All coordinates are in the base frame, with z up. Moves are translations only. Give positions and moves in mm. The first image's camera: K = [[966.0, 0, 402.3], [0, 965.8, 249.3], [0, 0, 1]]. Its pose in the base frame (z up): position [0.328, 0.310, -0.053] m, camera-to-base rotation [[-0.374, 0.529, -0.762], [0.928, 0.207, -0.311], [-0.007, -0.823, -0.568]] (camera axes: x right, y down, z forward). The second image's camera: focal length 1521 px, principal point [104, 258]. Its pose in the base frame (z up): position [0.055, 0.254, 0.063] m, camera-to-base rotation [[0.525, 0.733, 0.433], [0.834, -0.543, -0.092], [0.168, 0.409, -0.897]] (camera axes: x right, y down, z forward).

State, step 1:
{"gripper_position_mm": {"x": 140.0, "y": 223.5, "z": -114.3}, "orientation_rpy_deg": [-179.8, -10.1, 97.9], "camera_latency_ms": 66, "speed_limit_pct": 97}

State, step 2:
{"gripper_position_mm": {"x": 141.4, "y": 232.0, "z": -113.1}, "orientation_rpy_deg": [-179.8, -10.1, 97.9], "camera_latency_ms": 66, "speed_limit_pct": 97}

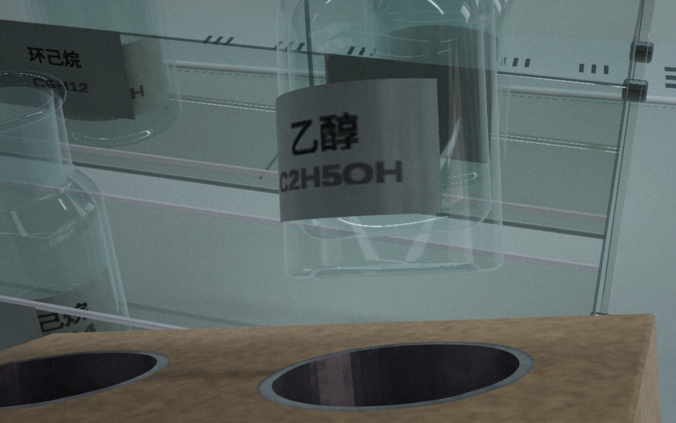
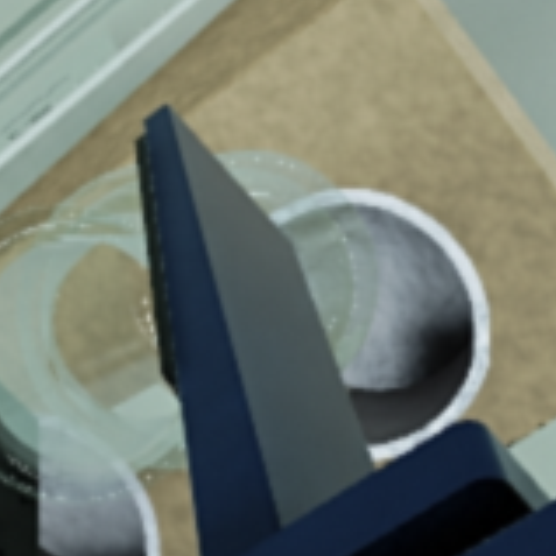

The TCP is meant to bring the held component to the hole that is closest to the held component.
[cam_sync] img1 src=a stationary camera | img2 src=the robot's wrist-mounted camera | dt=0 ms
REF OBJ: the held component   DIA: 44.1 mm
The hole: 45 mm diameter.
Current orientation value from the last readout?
[-179.8, -10.1, 97.9]
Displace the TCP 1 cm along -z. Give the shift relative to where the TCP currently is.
{"x": 0.0, "y": 0.0, "z": -10.0}
